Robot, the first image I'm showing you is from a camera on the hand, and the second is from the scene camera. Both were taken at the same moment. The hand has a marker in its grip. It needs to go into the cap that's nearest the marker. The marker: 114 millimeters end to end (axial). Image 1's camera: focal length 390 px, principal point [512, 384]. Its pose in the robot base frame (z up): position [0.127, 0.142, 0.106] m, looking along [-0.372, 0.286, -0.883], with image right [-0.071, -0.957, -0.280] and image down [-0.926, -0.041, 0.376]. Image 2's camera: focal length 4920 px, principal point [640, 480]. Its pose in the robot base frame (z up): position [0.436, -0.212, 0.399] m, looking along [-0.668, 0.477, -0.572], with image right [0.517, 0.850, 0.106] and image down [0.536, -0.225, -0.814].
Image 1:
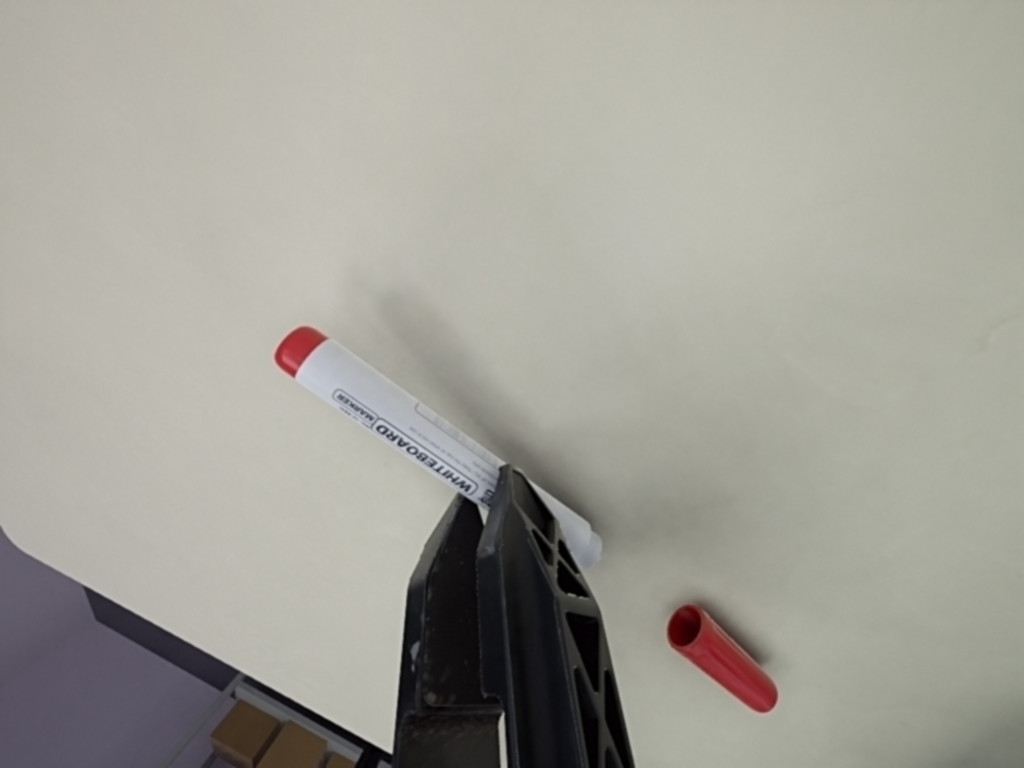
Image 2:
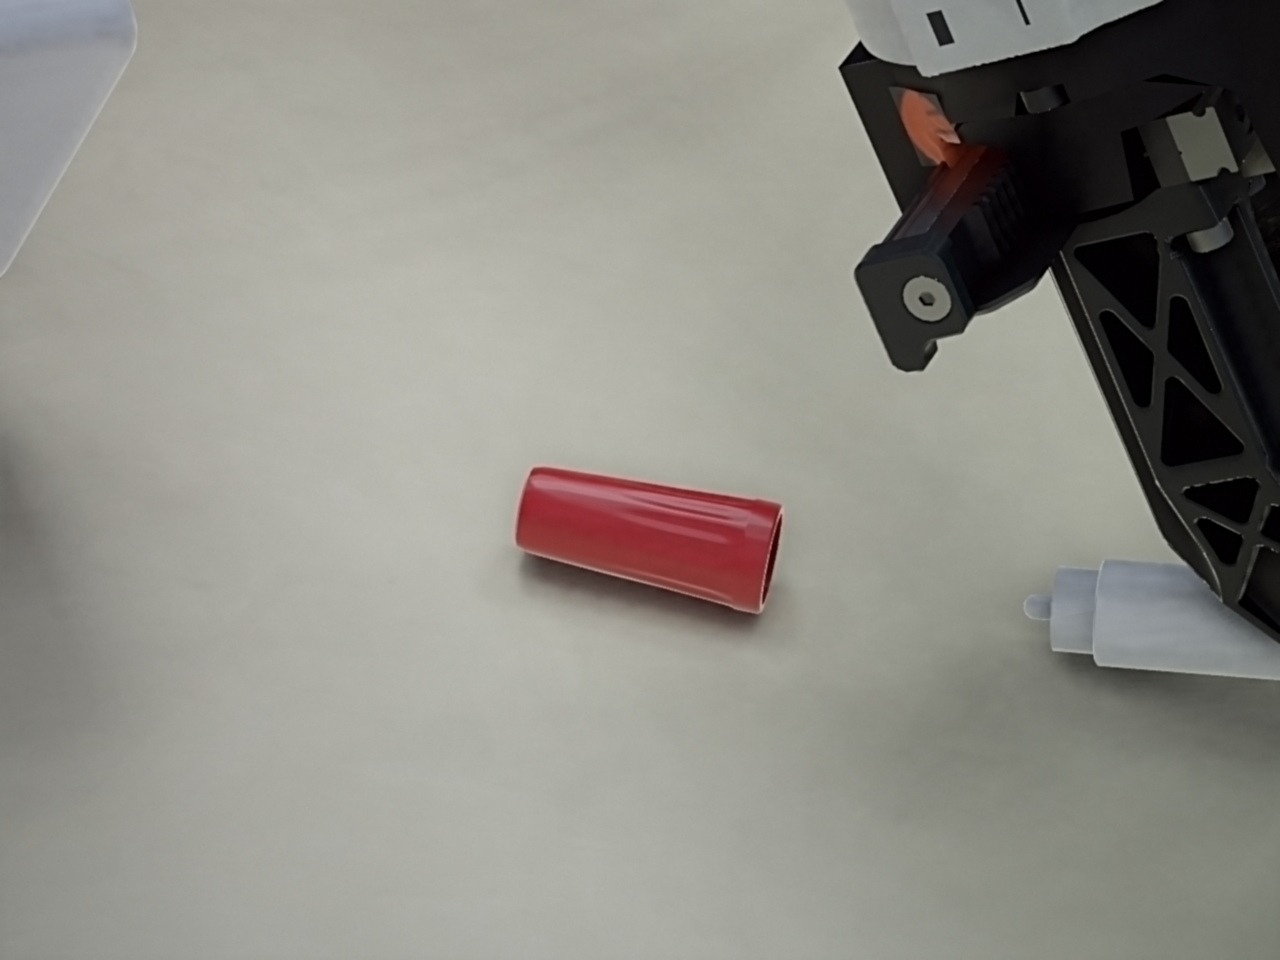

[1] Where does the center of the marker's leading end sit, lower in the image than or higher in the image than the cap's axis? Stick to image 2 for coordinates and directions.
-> Higher
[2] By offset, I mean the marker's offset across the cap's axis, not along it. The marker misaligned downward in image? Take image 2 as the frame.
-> No
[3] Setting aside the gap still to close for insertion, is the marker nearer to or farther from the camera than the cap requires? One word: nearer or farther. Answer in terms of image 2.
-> farther
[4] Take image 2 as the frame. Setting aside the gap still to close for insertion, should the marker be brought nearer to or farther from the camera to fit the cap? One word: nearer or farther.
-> nearer
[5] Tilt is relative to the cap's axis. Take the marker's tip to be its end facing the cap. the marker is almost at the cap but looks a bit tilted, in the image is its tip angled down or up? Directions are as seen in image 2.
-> its tip is angled down.
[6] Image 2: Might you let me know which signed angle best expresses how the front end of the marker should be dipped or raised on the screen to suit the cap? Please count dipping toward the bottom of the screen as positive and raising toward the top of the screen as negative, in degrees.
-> -7°
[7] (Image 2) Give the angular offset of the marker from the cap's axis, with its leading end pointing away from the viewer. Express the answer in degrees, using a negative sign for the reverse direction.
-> 6
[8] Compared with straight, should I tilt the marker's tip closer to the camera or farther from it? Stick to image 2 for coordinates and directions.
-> Closer to the camera.
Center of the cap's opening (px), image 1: [684, 626]
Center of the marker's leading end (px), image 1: [599, 558]
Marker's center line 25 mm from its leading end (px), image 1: [541, 517]
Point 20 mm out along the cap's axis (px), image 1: [639, 586]
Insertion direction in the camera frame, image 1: [0.75, 0.66, 0.05]
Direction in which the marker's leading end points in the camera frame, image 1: [0.77, 0.60, 0.20]
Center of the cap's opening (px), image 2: [771, 559]
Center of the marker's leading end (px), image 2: [1024, 605]
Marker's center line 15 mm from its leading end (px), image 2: [1133, 614]
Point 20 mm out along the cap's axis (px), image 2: [915, 589]
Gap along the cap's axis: 35 mm
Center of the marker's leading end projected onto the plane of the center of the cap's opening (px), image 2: [775, 553]
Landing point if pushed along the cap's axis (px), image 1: [676, 626]
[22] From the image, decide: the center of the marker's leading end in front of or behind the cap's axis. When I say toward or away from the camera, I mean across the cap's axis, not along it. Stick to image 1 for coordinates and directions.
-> Behind
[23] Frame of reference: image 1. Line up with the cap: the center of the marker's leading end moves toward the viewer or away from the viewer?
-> Toward
